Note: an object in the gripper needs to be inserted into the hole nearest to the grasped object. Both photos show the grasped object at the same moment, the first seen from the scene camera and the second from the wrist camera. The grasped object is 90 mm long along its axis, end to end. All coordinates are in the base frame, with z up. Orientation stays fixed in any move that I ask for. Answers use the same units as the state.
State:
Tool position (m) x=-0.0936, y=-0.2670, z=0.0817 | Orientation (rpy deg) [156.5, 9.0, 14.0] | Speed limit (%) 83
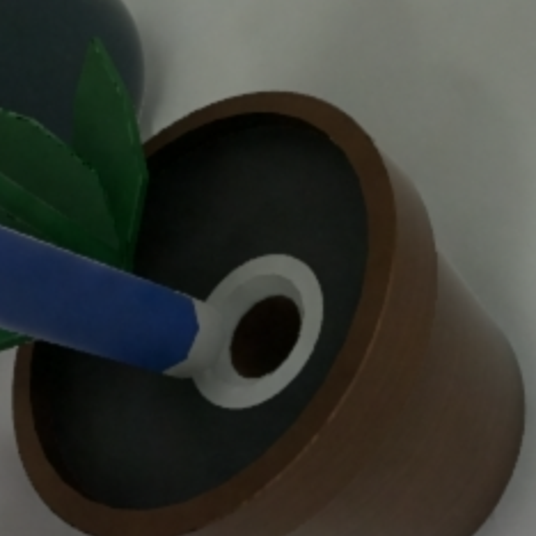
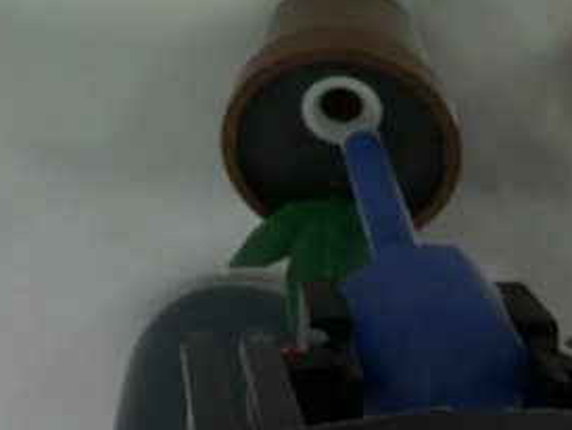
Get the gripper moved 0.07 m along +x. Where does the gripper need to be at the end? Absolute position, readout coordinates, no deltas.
x=-0.0236, y=-0.2670, z=0.0817
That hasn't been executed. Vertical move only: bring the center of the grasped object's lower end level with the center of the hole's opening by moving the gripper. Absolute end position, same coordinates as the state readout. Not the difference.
x=-0.0936, y=-0.2670, z=0.0780
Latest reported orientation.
[156.5, 9.0, 14.0]
